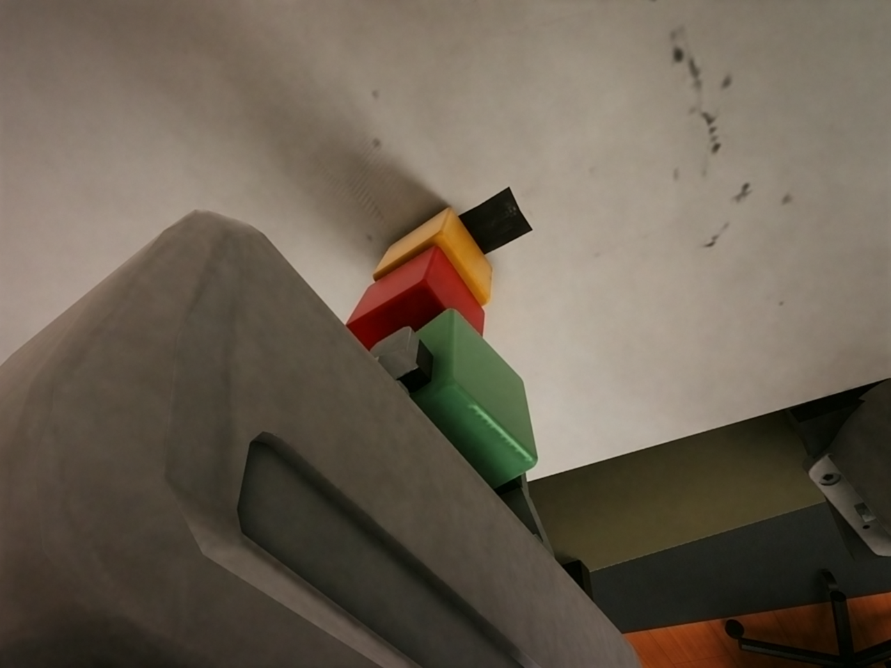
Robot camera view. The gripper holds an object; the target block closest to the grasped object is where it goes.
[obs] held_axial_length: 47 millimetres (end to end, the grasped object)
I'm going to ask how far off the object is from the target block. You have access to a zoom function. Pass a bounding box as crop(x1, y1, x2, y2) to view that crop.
crop(250, 90, 650, 490)
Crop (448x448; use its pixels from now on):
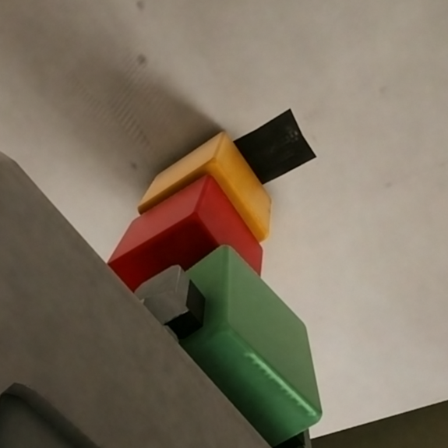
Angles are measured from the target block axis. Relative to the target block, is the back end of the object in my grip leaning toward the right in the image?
Yes
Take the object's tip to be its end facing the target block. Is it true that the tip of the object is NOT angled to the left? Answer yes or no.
no
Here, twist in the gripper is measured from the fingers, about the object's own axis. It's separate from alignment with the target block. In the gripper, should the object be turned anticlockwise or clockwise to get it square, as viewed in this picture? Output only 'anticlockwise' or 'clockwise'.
clockwise
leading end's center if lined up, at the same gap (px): (171, 313)
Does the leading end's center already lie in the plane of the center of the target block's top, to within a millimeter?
no
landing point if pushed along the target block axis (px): (224, 289)
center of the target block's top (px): (180, 285)
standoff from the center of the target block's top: 20.1 mm
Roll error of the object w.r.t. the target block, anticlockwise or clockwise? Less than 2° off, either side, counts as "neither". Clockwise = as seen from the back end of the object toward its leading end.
anticlockwise
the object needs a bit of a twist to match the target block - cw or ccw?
cw
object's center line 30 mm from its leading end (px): (216, 373)
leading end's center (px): (218, 318)
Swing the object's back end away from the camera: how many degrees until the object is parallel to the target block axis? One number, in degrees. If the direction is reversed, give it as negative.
0
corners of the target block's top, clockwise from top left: (101, 268), (194, 212), (260, 303), (169, 347)
